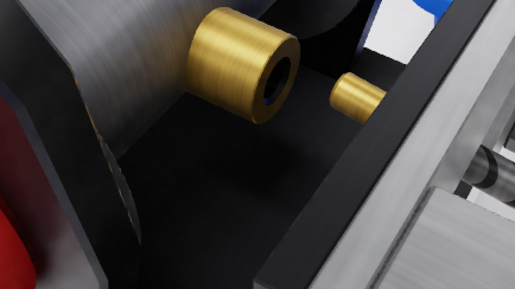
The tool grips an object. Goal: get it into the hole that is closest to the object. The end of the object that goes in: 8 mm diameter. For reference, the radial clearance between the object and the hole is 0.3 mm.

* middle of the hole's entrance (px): [277, 80]
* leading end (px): [337, 87]
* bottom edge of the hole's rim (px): [267, 101]
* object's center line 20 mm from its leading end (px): [423, 135]
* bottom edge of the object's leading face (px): [328, 105]
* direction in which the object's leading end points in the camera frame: [-0.85, -0.49, 0.20]
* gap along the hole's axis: 12.6 mm
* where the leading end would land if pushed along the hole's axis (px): [284, 63]
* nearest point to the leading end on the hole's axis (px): [329, 105]
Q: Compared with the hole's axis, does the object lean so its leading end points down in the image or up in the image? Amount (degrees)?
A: up, 4 deg
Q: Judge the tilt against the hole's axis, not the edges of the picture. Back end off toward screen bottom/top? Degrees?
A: Toward screen bottom, 4°
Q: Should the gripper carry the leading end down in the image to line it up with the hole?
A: yes
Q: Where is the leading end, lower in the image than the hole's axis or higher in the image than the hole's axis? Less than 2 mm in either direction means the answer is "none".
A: higher
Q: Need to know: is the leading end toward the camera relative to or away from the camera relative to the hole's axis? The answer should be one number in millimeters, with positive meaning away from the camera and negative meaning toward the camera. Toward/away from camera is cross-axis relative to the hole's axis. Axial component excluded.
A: 0.0
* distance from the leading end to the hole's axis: 3.9 mm
